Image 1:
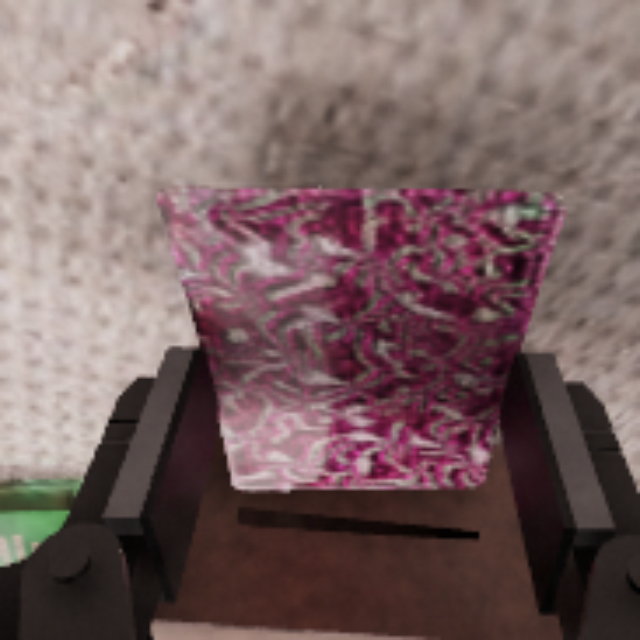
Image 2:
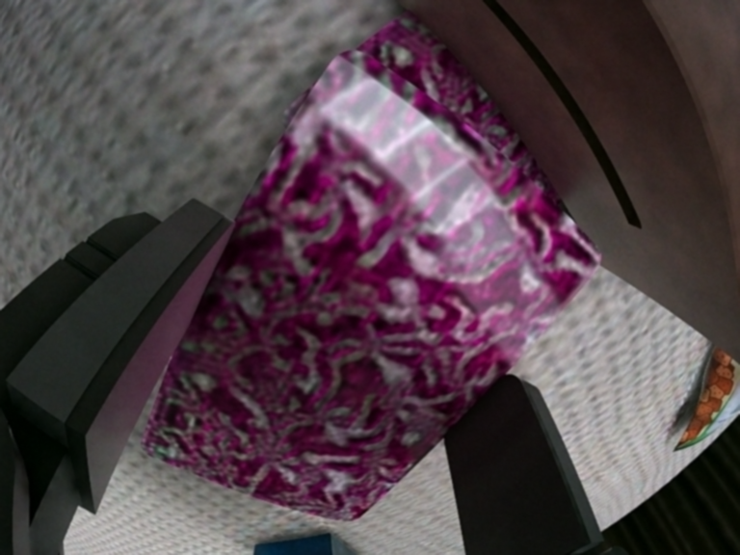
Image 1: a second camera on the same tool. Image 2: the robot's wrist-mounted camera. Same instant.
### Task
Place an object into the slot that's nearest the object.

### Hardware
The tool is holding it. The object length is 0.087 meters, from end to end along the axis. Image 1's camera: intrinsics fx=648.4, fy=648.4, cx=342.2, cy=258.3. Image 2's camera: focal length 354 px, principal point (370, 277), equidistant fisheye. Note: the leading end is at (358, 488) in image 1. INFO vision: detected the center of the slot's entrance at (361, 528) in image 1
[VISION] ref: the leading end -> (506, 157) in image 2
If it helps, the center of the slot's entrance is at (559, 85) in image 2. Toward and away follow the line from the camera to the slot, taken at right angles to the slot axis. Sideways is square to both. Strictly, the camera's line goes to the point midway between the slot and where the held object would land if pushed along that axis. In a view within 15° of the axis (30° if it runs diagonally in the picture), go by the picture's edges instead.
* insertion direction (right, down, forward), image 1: [-0.19, 0.73, 0.66]
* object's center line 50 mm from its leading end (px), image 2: (329, 400)
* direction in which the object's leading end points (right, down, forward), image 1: [0.02, 0.72, 0.70]

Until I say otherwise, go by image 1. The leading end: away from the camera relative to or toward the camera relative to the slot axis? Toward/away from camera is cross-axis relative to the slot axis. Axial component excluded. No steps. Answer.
away

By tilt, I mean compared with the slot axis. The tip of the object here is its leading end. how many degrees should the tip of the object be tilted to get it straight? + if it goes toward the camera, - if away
+7°

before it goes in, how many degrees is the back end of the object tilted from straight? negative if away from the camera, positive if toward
+7°

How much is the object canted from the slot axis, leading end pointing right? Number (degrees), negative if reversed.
+10

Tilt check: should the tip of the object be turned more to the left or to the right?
left

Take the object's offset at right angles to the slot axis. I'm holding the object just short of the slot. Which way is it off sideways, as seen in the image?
Left.

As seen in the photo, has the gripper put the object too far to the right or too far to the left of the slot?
It has put it too far to the left.
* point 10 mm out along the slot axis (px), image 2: (516, 124)
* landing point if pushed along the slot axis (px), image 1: (346, 516)
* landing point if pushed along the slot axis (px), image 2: (562, 105)

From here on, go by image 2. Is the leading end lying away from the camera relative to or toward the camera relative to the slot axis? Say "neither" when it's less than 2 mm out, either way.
away

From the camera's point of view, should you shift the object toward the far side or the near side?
The near side
